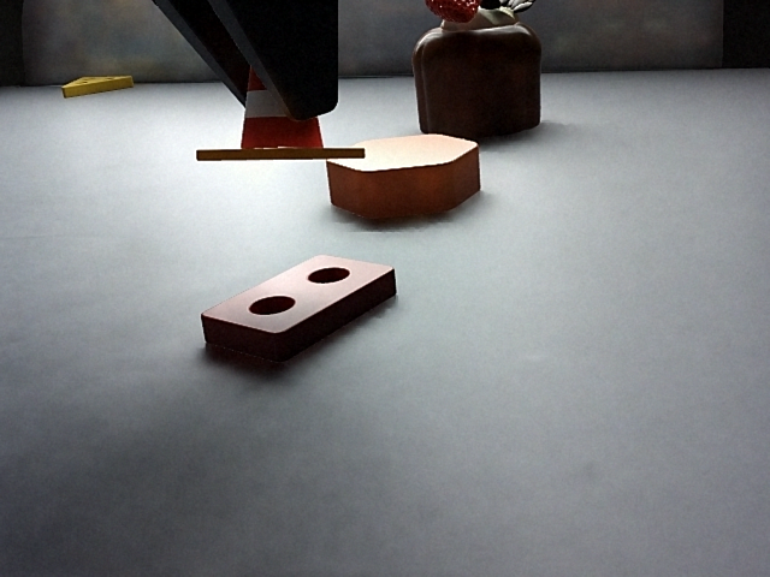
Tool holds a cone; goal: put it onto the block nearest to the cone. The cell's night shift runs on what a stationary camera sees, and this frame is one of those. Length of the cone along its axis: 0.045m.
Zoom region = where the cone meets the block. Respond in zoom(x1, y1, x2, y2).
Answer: zoom(100, 20, 500, 420)
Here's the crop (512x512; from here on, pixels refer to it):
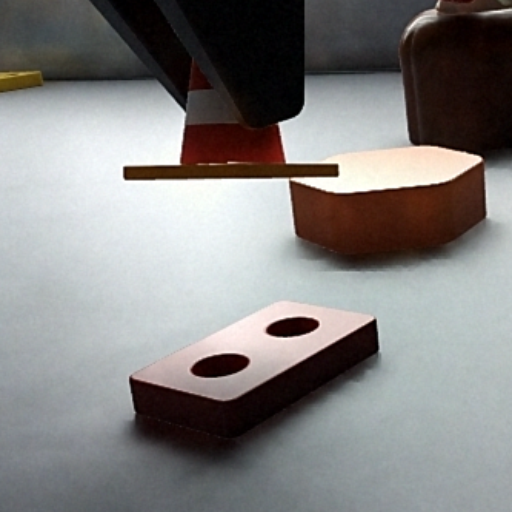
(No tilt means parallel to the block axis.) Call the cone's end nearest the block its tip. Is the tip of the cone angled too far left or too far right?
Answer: Too far left
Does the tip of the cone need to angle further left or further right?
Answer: Further right
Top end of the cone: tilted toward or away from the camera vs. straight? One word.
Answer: away
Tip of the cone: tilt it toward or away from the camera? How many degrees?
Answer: Away, 12.3°
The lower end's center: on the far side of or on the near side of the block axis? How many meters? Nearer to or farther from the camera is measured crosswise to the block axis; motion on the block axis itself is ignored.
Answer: far side, 0.007 m
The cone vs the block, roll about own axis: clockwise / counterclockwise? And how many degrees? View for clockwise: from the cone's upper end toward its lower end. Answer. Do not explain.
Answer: counterclockwise, 4.0°
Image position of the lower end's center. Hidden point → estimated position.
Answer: [233, 179]
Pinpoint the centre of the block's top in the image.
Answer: [256, 345]
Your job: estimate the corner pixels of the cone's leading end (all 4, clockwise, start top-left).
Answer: [120, 180], [223, 178], [341, 177], [245, 179]
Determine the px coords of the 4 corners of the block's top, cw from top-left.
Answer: [122, 377], [278, 298], [380, 315], [229, 403]
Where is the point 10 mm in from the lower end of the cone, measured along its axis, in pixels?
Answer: [231, 122]
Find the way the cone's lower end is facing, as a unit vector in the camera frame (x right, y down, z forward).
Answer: [0.01, 0.99, 0.15]
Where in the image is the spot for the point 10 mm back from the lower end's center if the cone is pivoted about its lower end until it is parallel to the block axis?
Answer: [225, 123]
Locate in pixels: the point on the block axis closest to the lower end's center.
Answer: [234, 187]
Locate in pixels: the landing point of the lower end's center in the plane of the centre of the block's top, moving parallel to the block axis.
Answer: [254, 331]
